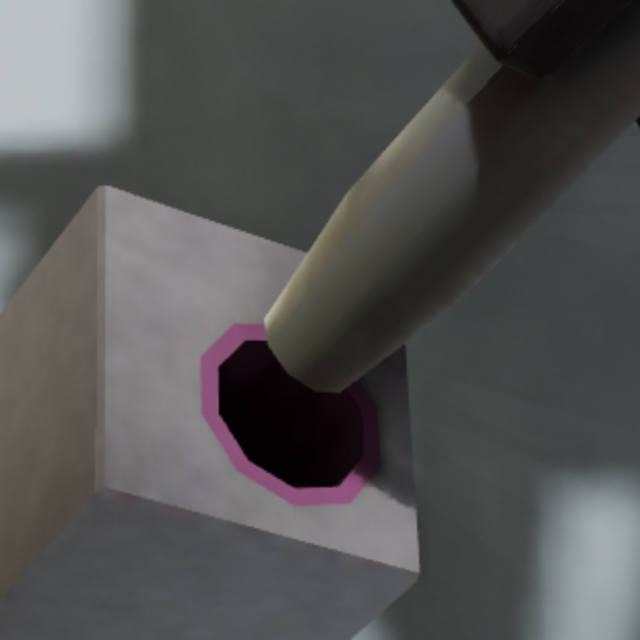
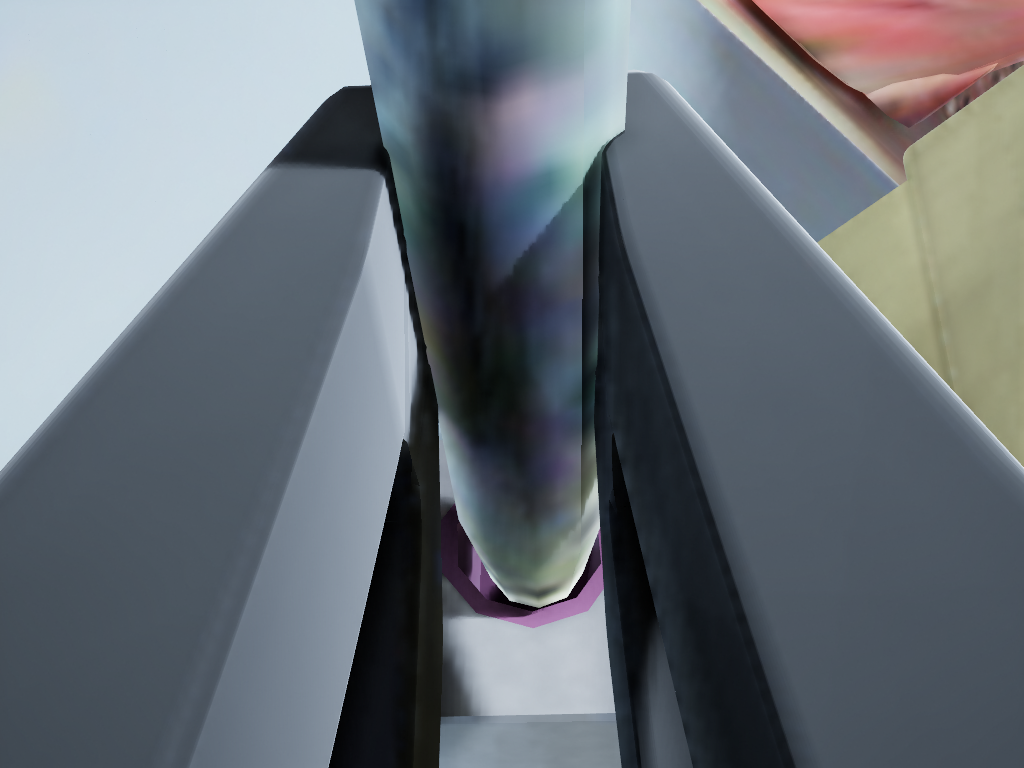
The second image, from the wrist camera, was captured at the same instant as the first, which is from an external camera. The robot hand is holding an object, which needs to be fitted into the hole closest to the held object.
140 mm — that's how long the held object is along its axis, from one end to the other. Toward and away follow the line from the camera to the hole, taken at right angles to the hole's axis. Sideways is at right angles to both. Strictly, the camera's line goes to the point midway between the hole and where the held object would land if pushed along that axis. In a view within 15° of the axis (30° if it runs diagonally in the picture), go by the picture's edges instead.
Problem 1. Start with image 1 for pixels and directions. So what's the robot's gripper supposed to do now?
Swing the object's tail end 9 deg toward the camera, pivoting on its leading end. Shift the object 1.9 mm right and 2.2 mm toward the camera. Then slide it straight in.
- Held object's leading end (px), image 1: (308, 349)
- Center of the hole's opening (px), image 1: (291, 413)
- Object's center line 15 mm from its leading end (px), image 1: (456, 190)
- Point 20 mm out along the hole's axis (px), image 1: (470, 229)
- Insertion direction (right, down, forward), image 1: [-0.54, 0.44, 0.71]
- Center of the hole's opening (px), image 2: (528, 542)
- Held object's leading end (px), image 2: (536, 560)
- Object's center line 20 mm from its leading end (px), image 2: (525, 418)
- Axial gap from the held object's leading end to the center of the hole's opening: 2.6 mm
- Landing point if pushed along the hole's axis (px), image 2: (534, 579)
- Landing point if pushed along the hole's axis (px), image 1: (287, 372)

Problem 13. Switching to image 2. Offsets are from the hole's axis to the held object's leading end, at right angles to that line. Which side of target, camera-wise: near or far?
Near.

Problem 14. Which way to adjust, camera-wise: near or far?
Far.
